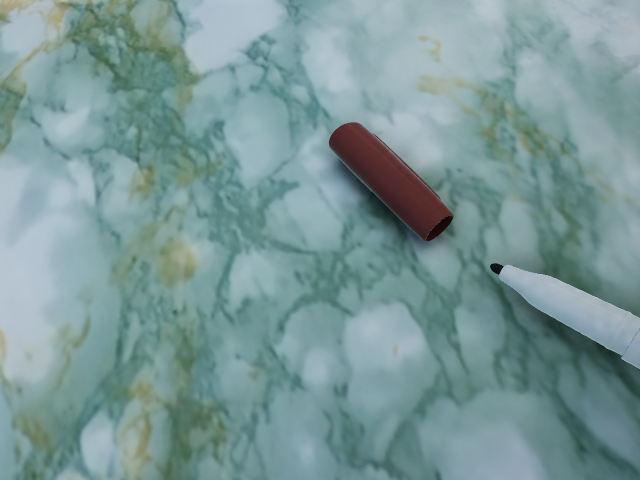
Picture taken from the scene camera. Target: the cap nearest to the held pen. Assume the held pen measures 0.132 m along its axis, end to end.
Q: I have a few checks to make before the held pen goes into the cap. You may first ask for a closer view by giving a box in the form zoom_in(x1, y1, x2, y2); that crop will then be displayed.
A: zoom_in(360, 130, 630, 400)
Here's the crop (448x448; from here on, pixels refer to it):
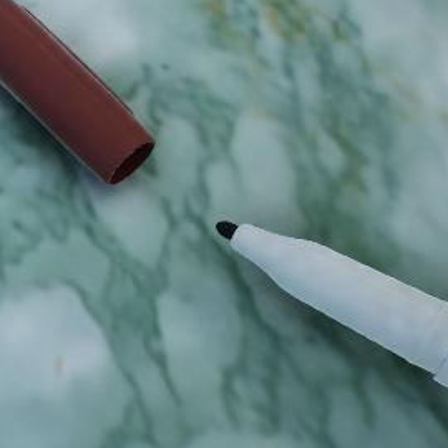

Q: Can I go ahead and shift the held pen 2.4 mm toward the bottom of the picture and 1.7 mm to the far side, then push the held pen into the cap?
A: No. Tilt the held pen's tail end 16.8 degrees toward the bottom of the picture and 8.7 degrees to the far side, pivoting on its leading end. Then make that move, and guide it straight in.
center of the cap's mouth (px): [131, 163]
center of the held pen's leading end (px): [216, 224]
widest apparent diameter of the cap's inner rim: 58 px
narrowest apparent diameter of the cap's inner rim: 15 px
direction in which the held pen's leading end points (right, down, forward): [-0.69, -0.43, 0.57]
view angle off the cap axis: 75.2 degrees
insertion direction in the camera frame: [-0.59, -0.70, 0.40]

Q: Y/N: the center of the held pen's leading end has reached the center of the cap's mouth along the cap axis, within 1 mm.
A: no
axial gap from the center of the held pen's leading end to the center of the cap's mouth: 16.2 mm
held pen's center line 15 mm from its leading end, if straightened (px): [294, 299]
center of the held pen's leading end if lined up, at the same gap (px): [205, 235]
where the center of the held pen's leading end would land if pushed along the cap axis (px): [140, 151]
